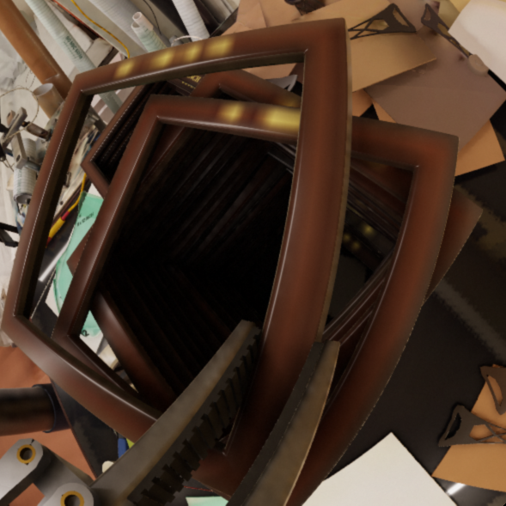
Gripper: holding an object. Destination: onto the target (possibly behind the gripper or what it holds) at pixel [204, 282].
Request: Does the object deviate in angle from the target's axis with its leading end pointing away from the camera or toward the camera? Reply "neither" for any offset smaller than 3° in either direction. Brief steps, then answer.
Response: If it were straight, the object would be seen about 44° from end-on
It's seen about 43° from end-on
Its back end leans 44 - 43 = 1° toward the camera, so its leading end points away from the camera
Answer: neither
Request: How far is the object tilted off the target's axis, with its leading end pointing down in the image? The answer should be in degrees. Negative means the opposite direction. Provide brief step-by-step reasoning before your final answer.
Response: Leading end at (142, 223)
10 mm back along its center line: (128, 218)
If it were straight, that would be at (128, 218)
The difference has a component of 0.1 px down in the image
At about 2.24 px/mm, that's 0.1 / 2.24 = 0.0 mm
Its back end leans asin(0.0 / 10) = 0° that way
Answer: 0
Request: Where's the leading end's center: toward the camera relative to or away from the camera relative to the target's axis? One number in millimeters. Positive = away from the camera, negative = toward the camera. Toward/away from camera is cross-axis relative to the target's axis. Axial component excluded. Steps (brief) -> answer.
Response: Leading end at (142, 223), target at (204, 282)
Gap along the axis ≈ 16.0 mm
Pushed straight on, it lands at (163, 230)
Its miss has a component of 51.8 px away from the camera
Scale that way ≈ 1.72 px/mm
Offset = 51.8 / 1.72 = 30.1 mm
Answer: +30.1
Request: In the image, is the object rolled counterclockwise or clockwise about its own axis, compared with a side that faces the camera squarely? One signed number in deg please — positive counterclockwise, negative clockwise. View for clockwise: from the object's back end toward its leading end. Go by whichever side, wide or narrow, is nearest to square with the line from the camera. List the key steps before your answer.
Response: Across its leading end, its midline runs from (100, 398) to (187, 61)
Square to the camera, that would run from (88, 388) to (200, 59)
So it's rolled about 6° counterclockwise
Answer: +6
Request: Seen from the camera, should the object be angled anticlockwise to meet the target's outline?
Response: No
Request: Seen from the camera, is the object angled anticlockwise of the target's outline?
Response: Yes
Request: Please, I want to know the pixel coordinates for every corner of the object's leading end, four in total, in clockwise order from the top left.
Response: (90, 84), (350, 38), (267, 486), (18, 330)
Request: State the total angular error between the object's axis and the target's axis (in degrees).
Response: 1°
